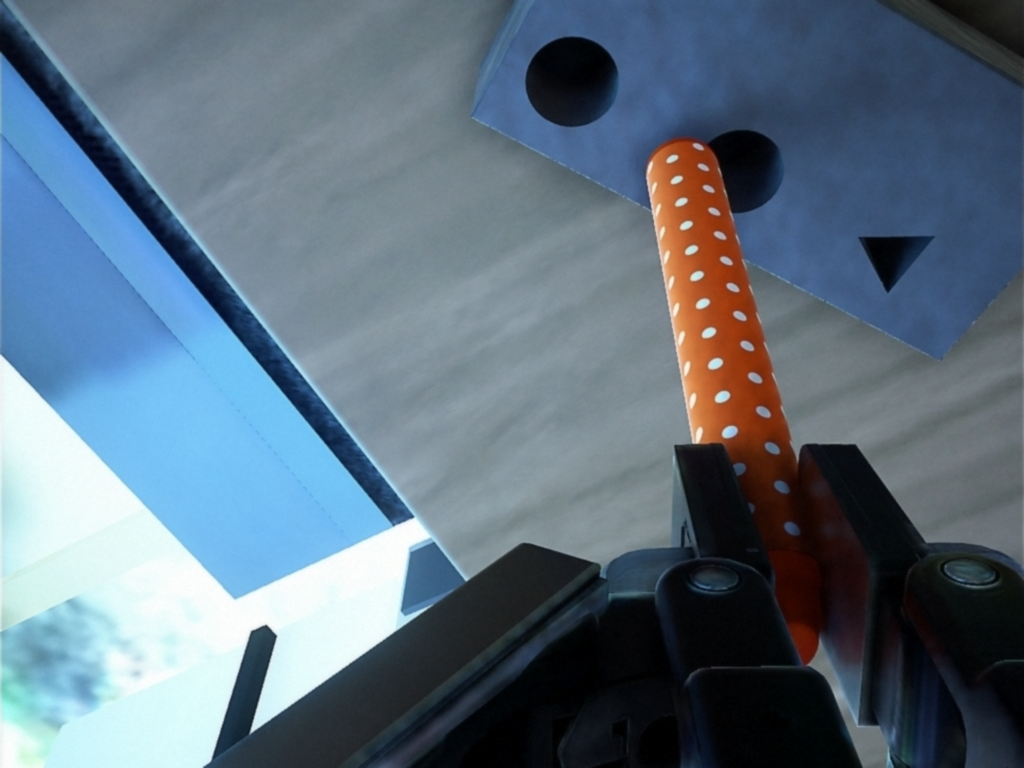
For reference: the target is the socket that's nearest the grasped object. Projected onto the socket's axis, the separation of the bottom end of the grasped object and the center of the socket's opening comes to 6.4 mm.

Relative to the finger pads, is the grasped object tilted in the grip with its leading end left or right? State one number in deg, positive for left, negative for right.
1
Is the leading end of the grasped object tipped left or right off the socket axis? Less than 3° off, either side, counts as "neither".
neither
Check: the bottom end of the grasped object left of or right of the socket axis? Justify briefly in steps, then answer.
Leading end at (681, 167), socket at (738, 172)
Gap along the axis ≈ 6.4 mm
Pushed straight in, it lands at (679, 154)
Its miss has a component of 54.3 px left
Scale that way ≈ 5.05 px/mm
Offset = 54.3 / 5.05 = 10.8 mm
So: Left
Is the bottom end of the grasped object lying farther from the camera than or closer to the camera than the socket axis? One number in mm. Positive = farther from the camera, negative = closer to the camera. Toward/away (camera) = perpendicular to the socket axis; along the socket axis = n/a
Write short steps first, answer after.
Leading end at (681, 167), socket at (738, 172)
Gap along the axis ≈ 6.4 mm
Pushed straight in, it lands at (679, 154)
Its miss has a component of 31.9 px closer to the camera
Scale that way ≈ 4.55 px/mm
Offset = 31.9 / 4.55 = 7.0 mm
So: -7.0
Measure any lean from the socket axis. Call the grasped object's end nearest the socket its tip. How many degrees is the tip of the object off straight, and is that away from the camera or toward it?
7°, toward the camera
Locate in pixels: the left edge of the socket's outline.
(694, 183)
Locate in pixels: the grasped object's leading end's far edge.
(688, 196)
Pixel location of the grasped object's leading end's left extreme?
(646, 176)
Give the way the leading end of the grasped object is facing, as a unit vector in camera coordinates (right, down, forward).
[-0.01, -0.65, 0.76]
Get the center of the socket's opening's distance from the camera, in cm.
25.7 cm
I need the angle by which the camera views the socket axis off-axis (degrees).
25
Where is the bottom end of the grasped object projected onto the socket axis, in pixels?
(742, 185)
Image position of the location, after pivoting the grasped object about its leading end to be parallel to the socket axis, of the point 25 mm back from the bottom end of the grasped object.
(691, 224)
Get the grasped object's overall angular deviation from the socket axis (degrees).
7
